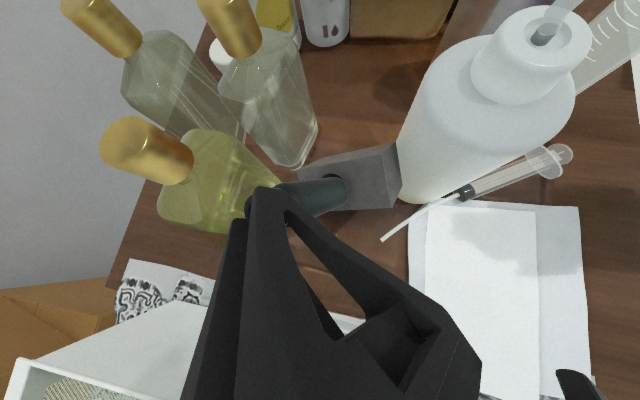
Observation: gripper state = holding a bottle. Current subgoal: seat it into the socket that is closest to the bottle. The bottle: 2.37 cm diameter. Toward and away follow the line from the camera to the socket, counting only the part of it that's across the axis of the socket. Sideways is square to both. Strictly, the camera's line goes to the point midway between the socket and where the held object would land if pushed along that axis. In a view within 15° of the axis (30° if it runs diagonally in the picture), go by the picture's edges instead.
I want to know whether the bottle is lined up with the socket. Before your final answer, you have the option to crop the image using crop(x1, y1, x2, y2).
crop(280, 150, 390, 260)
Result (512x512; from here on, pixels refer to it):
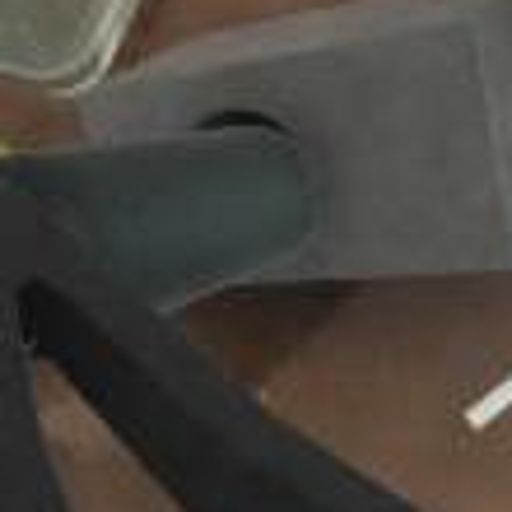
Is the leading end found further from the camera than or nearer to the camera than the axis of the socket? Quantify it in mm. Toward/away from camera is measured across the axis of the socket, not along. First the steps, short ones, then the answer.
Leading end at [256, 196], socket at [242, 181]
Gap along the axis ≈ 2.6 mm
Pushed straight in, it lands at [262, 191]
Its miss has a component of 8.9 px nearer to the camera
Scale that way ≈ 4.98 px/mm
Offset = 8.9 / 4.98 = 1.8 mm
So: 1.8 mm nearer
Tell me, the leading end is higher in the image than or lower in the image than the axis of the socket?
lower
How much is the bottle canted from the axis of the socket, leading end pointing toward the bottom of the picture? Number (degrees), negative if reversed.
11
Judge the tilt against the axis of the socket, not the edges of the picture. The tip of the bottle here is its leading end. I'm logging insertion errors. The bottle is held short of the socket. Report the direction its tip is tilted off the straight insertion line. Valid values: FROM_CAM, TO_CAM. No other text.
FROM_CAM
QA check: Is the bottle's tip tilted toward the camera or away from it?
The tip is tilted 9° away from the camera.
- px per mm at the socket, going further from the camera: 4.9
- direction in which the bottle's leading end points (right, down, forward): [0.49, -0.14, 0.86]
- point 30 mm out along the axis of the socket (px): [155, 251]
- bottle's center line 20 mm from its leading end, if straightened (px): [201, 243]
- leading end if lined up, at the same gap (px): [236, 186]
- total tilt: 14°
